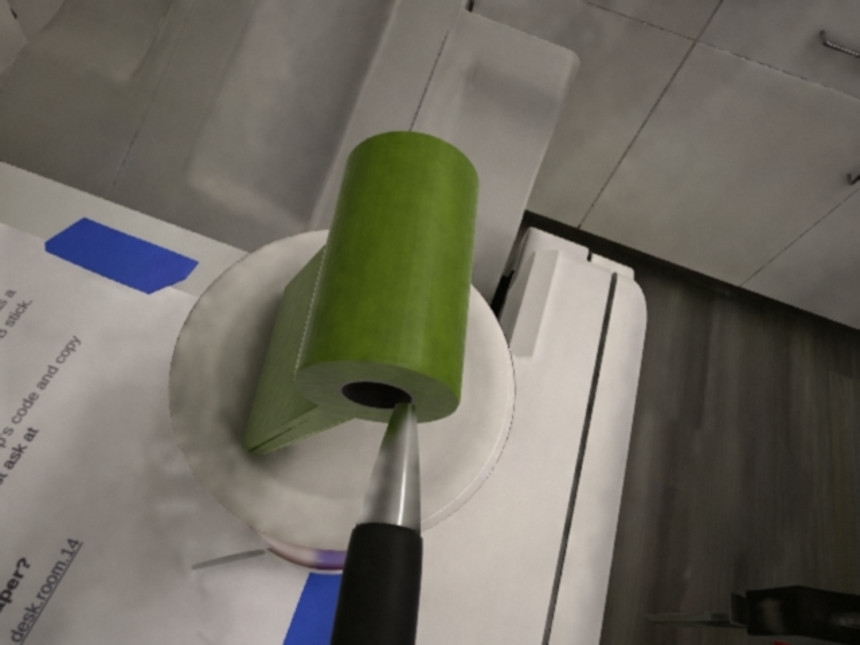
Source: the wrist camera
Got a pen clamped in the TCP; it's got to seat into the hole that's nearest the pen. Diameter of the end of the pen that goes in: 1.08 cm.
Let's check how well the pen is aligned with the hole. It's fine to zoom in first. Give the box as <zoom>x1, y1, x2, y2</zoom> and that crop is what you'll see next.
<zoom>190, 255, 580, 645</zoom>
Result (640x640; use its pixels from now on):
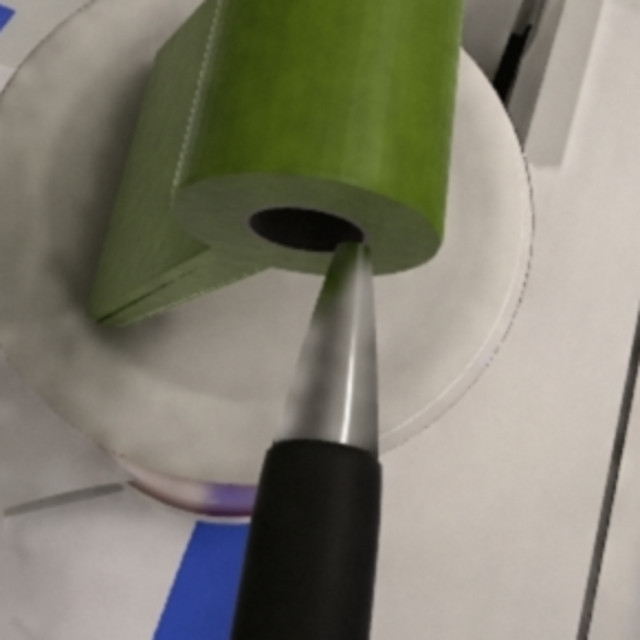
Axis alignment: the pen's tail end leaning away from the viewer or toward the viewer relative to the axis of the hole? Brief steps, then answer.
If it were straight, the pen would be seen about 70° from end-on
It's seen about 66° from end-on
Its tail end leans 70 - 66 = 4° toward the viewer, so its leading end points away from the viewer
Answer: toward
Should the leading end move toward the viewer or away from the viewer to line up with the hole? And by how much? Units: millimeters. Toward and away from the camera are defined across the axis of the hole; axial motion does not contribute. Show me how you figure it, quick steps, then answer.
Leading end at [353, 249], hole at [306, 231]
Gap along the axis ≈ 2.8 mm
Pushed straight in, it lands at [357, 221]
Its miss has a component of 16.7 px toward the viewer
Scale that way ≈ 3.65 px/mm
Offset = 16.7 / 3.65 = 4.6 mm
Answer: away, 4.6 mm
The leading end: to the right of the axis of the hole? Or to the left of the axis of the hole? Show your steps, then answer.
Leading end at [353, 249], hole at [306, 231]
Gap along the axis ≈ 2.8 mm
Pushed straight in, it lands at [357, 221]
Its miss has a component of 48.9 px to the right
Scale that way ≈ 10.05 px/mm
Offset = 48.9 / 10.05 = 4.9 mm
Answer: right
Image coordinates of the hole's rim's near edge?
[308, 209]
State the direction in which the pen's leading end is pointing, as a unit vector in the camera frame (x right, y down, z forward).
[0.10, -0.83, 0.54]
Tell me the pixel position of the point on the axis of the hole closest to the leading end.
[302, 257]
